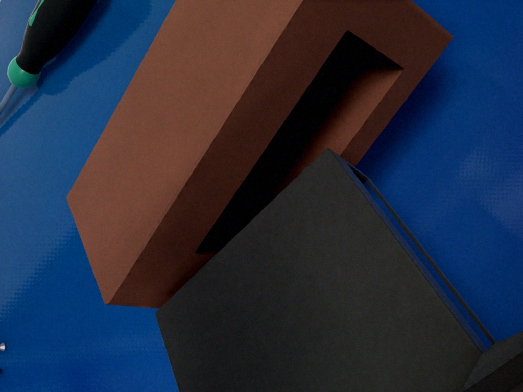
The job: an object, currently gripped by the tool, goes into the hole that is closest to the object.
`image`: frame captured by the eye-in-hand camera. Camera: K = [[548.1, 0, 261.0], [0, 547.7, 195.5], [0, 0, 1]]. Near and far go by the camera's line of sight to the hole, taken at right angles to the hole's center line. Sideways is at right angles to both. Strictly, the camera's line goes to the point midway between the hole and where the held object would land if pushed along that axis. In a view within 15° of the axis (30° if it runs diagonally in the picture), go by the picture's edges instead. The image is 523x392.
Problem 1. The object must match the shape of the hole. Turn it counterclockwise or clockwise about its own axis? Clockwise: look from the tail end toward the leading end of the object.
Counterclockwise
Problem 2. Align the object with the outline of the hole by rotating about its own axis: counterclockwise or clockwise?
Counterclockwise
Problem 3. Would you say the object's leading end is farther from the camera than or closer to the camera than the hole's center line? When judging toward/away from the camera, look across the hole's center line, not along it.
Farther
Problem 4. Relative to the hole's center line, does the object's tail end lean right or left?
Left
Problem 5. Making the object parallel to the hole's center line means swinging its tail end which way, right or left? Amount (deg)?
6° right
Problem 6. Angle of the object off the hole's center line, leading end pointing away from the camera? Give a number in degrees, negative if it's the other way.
-1
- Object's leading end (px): (259, 245)
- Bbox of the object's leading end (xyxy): [153, 146, 368, 325]
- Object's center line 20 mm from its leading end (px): (287, 300)
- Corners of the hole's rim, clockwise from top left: (347, 29), (404, 68), (258, 264), (194, 253)
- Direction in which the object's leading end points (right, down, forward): [-0.38, -0.66, 0.65]
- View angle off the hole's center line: 48°
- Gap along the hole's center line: 10.1 mm
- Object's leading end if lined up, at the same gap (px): (315, 183)
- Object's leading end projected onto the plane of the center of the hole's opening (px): (243, 223)
